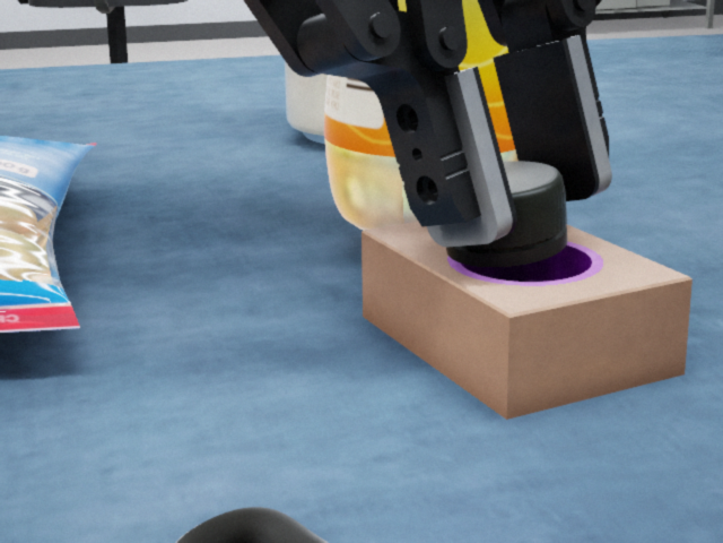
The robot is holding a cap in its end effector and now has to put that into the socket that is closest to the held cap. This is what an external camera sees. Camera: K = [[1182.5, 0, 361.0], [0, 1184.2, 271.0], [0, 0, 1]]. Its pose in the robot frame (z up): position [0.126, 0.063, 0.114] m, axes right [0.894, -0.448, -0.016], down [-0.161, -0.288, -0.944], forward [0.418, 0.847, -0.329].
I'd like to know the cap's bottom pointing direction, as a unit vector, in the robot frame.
[0.12, -0.02, -0.99]
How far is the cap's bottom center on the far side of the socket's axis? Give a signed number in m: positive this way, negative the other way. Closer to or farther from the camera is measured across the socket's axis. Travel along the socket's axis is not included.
0.0036
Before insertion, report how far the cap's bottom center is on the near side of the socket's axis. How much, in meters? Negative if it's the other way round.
-0.0036
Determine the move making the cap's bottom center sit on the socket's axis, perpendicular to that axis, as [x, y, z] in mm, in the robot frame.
[1.6, -5.4, 0.0]
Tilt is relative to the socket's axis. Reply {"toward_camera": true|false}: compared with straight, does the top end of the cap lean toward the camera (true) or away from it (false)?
{"toward_camera": true}
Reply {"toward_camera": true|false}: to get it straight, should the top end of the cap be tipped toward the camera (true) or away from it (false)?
{"toward_camera": false}
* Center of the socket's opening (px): (525, 259)
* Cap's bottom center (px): (506, 245)
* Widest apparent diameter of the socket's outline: 133 px
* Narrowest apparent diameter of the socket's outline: 42 px
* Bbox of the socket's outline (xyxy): [458, 239, 591, 281]
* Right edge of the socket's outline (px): (591, 261)
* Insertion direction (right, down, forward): [0.02, 0.94, 0.33]
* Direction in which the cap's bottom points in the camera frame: [0.13, 0.92, 0.36]
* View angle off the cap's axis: 69°
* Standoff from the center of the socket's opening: 0.0021 m
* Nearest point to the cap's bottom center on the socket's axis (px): (525, 251)
